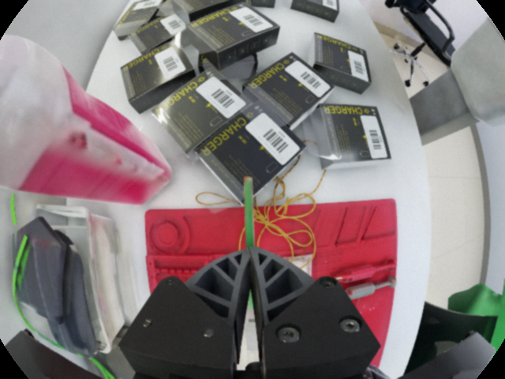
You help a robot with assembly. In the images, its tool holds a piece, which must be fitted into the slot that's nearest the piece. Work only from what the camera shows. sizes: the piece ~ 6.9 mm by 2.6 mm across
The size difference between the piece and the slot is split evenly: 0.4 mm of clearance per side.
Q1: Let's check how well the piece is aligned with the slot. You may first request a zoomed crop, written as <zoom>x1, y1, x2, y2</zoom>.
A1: <zoom>210, 270, 310, 370</zoom>
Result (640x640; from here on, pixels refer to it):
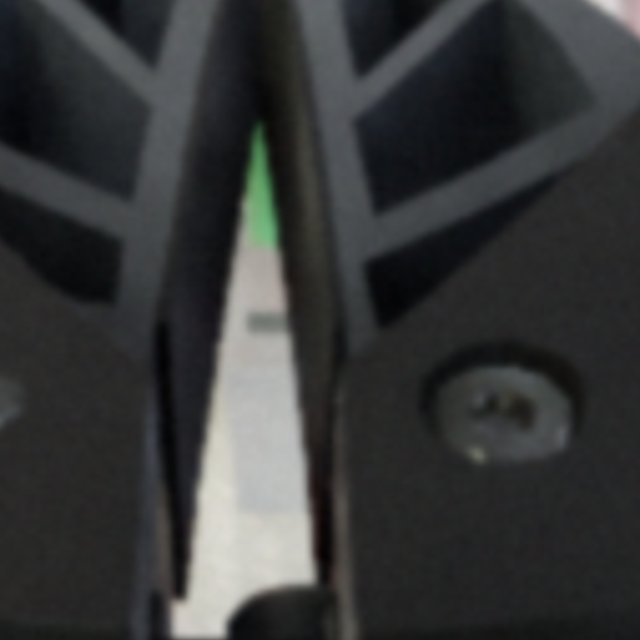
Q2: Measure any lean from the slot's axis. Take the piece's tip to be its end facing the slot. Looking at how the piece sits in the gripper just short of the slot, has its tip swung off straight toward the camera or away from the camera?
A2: Its tip has swung 5° away from the camera.
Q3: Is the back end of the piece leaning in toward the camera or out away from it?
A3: toward
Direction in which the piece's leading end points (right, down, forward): [0.02, 0.86, 0.50]
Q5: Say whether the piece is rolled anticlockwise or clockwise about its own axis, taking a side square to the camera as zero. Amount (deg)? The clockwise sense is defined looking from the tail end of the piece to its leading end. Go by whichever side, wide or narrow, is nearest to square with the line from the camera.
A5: Unclear from this view: probably between 25° clockwise and 3° anticlockwise. I'd look again from closer, or from another side.
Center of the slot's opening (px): (275, 323)
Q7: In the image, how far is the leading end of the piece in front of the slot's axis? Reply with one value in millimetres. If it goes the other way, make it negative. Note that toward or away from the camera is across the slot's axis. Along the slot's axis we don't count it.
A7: -8.9
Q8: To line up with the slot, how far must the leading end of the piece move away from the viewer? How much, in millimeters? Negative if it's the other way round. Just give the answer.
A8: -8.9
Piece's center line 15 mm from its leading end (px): (270, 195)
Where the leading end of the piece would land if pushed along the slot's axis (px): (273, 269)
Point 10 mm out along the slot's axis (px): (274, 288)
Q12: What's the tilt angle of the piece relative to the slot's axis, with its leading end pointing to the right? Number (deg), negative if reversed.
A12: 0
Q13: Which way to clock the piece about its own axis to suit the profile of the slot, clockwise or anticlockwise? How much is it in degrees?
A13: Hard to tell from this view: somewhere between 7° clockwise and 21° anticlockwise. A closer look or another angle would help.
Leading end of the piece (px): (272, 245)
